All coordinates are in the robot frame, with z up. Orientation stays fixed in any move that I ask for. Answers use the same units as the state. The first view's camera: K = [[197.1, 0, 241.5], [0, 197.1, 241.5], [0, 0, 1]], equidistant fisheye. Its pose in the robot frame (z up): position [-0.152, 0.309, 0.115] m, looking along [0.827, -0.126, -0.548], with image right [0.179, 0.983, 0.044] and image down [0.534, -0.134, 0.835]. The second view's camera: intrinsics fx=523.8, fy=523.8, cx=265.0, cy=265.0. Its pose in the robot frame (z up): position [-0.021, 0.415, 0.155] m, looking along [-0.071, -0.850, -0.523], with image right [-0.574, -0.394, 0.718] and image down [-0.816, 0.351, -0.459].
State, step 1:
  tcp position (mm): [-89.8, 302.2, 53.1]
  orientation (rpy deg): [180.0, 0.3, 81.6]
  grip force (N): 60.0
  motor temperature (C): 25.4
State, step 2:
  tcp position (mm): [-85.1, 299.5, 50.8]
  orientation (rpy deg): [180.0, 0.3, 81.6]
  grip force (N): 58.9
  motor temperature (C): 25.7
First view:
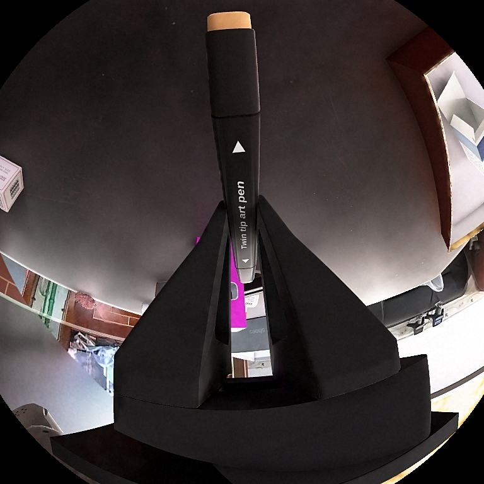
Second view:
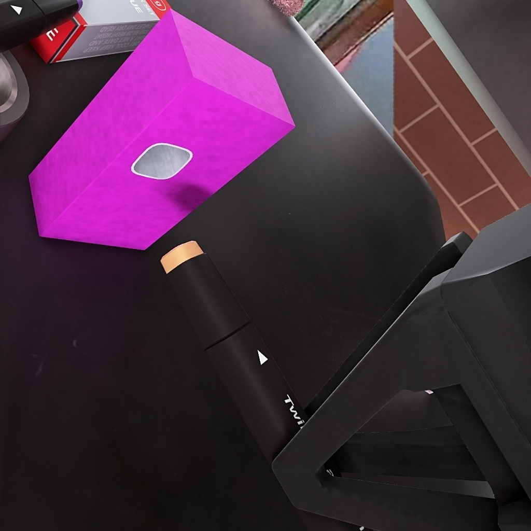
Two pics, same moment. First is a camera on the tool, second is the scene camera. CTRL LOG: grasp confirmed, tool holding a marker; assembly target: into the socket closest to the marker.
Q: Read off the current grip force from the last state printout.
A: 58.9 N
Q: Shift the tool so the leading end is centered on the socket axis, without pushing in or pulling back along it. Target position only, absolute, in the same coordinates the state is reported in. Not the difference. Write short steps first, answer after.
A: Now at [-85.1, 299.5, 50.8]
Move by [-2.2, -3.9, 0.1]
x: -85.1 - 2.2 = -87.3
y: 299.5 - 3.9 = 295.6
z: 50.8 + 0.1 = 50.9
Answer: [-87.3, 295.6, 50.9]
